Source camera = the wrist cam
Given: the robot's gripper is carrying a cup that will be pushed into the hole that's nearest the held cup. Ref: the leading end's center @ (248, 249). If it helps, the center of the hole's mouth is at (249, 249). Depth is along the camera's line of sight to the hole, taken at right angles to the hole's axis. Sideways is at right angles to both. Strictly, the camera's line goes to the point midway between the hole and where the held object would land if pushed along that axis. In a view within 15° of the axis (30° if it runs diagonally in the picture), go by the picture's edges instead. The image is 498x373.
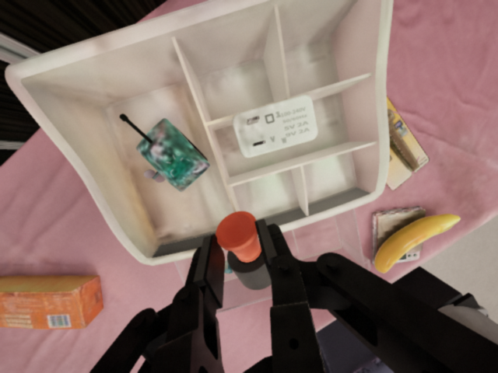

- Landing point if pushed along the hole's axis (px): (256, 263)
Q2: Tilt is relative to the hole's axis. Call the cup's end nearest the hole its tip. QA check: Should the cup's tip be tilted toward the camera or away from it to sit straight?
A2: The tip should be tilted 7° toward the camera.
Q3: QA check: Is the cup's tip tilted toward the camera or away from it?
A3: The tip is tilted 7° away from the camera.
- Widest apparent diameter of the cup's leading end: 27 px
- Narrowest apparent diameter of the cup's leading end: 23 px
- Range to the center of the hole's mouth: 17.5 cm
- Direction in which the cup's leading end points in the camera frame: [0.31, 0.72, 0.62]
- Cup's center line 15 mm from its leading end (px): (242, 239)
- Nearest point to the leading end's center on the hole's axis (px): (241, 236)
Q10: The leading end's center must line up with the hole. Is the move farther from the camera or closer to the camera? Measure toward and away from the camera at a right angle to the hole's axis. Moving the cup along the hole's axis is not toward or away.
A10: Farther
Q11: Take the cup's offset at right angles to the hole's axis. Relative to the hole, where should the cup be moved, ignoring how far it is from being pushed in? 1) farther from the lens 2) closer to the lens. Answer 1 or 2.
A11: 1
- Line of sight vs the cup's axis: 35°
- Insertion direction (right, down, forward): [0.34, 0.78, 0.52]
